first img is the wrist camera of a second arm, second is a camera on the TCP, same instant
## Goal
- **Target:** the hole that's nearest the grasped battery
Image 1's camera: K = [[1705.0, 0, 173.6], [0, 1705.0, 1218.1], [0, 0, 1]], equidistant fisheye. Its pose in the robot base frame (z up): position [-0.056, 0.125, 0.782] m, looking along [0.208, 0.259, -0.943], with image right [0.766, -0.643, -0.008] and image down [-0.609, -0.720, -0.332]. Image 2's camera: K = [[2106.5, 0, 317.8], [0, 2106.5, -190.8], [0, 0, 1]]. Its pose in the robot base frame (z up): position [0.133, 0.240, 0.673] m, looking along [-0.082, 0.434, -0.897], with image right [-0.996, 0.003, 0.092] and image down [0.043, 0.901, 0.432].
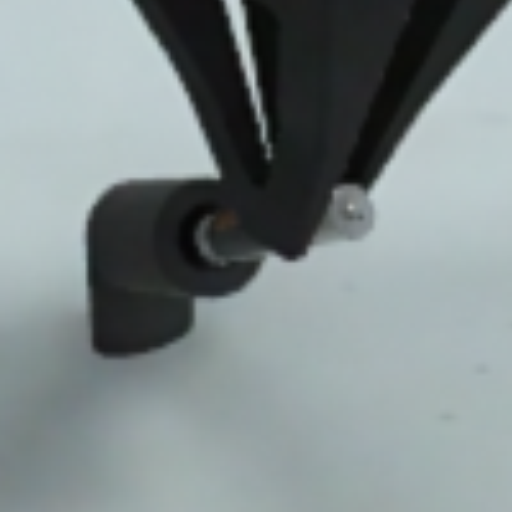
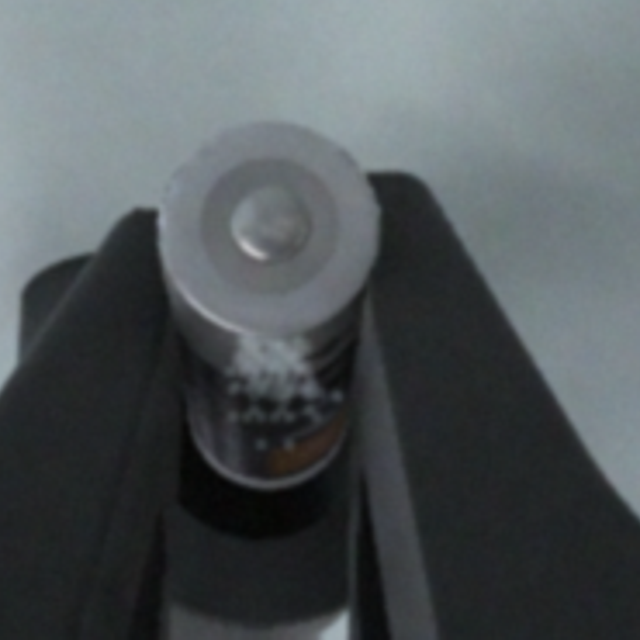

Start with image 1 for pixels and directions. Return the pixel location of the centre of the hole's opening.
(212, 237)

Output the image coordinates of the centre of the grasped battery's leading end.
(216, 239)

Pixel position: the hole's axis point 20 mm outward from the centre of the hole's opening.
(256, 240)

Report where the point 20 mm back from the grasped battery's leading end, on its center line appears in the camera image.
(276, 226)

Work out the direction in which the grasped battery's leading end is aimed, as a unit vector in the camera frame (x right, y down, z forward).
[-0.53, -0.35, 0.77]

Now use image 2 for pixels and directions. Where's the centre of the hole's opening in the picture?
(256, 421)

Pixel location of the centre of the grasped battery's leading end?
(269, 407)

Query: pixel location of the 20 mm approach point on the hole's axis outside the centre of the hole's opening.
(323, 326)

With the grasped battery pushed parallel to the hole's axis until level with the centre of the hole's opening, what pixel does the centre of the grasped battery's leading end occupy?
(261, 419)

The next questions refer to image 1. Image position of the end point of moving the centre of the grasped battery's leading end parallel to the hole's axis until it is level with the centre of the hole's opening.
(210, 238)

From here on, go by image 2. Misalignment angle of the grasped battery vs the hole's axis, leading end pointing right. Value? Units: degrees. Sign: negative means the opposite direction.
11

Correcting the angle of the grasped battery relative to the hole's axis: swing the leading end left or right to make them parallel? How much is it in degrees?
11° left

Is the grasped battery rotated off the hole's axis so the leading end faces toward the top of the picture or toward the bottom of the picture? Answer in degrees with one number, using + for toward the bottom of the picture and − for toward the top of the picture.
-5

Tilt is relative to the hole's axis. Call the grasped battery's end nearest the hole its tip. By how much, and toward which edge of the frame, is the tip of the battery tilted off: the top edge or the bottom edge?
5° toward the top edge
